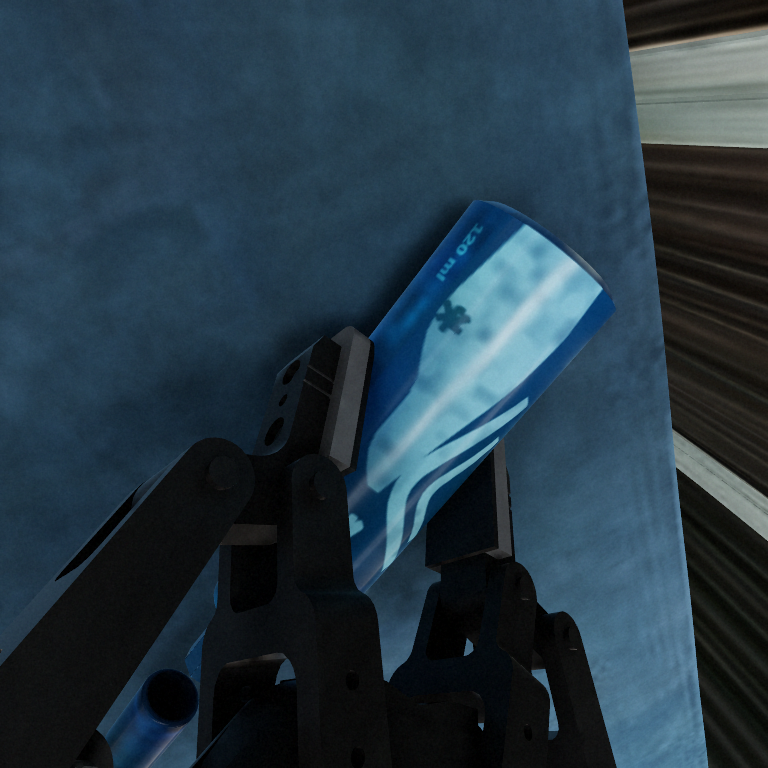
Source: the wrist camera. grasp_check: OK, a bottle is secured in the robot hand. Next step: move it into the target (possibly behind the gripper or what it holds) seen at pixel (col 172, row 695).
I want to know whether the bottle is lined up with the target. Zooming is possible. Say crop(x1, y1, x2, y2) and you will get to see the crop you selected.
crop(100, 610, 240, 750)
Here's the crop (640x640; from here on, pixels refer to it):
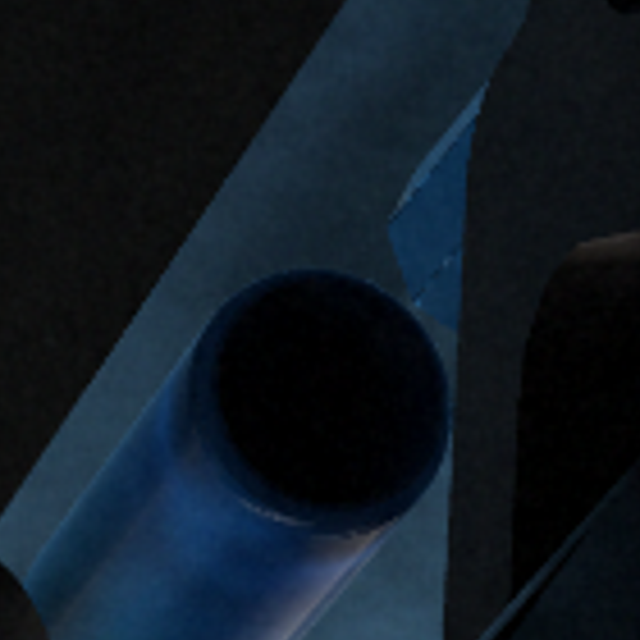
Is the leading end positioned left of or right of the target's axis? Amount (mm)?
right, 2.2 mm
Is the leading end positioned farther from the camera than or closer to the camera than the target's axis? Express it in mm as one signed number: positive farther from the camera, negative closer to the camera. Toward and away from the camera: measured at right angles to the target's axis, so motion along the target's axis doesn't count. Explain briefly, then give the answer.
Leading end at (485, 249), target at (330, 388)
Gap along the axis ≈ 14.0 mm
Pushed straight in, it lands at (372, 391)
Its miss has a component of 24.5 px farther from the camera
Scale that way ≈ 13.81 px/mm
Offset = 24.5 / 13.81 = 1.8 mm
So: 1.8
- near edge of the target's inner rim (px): (261, 475)
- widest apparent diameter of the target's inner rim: 233 px
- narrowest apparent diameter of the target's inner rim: 208 px
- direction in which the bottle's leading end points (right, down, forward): [-0.61, 0.77, 0.20]
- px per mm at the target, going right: 15.5
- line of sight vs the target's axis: 43°
